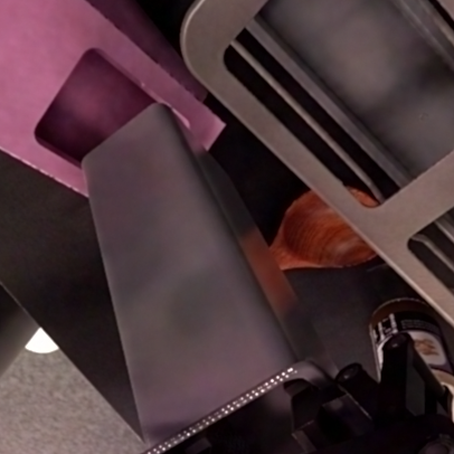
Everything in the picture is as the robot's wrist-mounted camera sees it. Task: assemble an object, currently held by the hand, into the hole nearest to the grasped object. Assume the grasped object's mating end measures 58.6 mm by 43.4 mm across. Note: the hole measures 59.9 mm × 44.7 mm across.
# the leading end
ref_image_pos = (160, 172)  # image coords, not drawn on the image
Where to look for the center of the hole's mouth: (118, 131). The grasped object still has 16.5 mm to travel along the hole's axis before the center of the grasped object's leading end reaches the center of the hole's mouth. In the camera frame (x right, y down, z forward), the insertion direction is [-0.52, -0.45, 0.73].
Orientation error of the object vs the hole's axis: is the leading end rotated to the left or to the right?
Right
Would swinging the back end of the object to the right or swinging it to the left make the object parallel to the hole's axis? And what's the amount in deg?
Right, 11°
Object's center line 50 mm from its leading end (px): (194, 256)
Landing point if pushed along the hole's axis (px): (144, 160)
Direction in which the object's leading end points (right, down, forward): [-0.32, -0.71, 0.63]
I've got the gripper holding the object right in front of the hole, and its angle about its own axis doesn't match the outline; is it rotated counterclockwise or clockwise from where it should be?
It's rotated 9° clockwise from where it should be.
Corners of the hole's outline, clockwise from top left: (91, 40), (194, 126), (140, 204), (27, 137)
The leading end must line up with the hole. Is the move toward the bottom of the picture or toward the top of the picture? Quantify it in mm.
Up, 15.1 mm
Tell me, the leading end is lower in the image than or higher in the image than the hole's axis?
Lower
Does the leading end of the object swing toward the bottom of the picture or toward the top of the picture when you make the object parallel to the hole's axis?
Down
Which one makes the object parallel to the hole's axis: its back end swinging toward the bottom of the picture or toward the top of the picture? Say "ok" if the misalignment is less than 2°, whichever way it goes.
Up
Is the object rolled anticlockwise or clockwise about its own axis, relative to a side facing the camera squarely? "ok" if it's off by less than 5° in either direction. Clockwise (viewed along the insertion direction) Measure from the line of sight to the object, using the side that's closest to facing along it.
Anticlockwise
